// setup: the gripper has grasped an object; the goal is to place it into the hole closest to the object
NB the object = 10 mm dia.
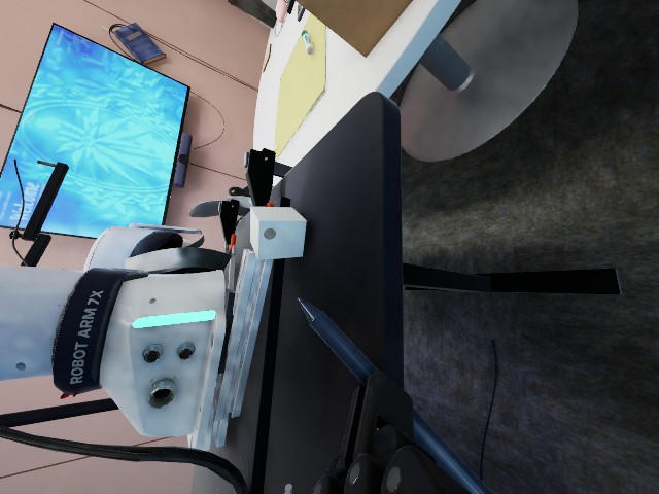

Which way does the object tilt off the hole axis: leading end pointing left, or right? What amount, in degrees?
12° left

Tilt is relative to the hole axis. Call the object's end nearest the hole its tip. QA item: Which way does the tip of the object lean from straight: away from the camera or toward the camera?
The tip leans 37° toward the camera.

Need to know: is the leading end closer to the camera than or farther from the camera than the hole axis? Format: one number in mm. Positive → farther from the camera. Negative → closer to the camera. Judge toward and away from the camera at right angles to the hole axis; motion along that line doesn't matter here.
-2.1

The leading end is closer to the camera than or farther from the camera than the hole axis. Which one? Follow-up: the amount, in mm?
2.1 mm closer

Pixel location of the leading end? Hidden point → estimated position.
[298, 298]

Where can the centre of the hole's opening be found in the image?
[269, 233]

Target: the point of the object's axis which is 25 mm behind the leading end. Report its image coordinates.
[330, 332]

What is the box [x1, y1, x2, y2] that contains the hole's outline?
[263, 228, 275, 239]

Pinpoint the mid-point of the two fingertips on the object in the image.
[383, 391]

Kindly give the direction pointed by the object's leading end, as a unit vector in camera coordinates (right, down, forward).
[-0.70, -0.67, 0.24]

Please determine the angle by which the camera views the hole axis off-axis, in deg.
25

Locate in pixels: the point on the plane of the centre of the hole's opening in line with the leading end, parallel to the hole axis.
[263, 234]
